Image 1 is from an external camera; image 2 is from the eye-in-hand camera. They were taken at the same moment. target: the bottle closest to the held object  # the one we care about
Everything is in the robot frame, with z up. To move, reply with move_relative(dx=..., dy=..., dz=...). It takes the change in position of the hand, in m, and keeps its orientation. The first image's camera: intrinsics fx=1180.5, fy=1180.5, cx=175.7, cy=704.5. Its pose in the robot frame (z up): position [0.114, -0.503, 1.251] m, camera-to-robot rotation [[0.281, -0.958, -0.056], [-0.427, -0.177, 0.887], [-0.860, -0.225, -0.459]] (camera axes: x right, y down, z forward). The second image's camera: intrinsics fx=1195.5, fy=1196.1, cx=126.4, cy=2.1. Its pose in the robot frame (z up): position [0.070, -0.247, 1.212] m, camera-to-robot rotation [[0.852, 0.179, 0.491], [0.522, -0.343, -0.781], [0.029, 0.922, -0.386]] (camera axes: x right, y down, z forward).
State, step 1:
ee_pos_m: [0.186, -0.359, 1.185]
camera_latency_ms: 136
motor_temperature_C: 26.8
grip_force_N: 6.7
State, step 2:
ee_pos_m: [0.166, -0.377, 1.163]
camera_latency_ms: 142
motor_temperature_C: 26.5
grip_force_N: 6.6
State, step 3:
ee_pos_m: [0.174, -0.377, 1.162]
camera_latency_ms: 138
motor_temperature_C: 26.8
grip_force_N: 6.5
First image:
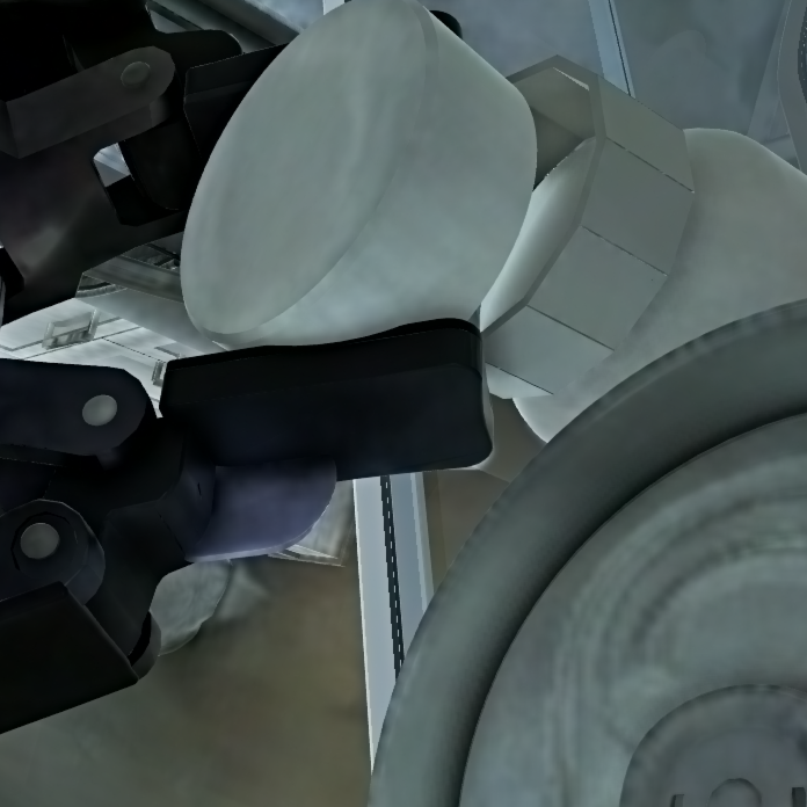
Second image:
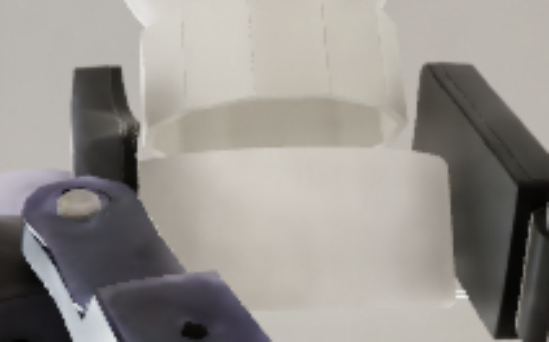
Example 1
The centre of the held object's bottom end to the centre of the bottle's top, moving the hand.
move_relative(dx=0.006, dy=-0.007, dz=-0.007)
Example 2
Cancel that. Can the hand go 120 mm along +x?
move_relative(dx=0.120, dy=0.000, dz=0.000)
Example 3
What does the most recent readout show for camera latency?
138 ms
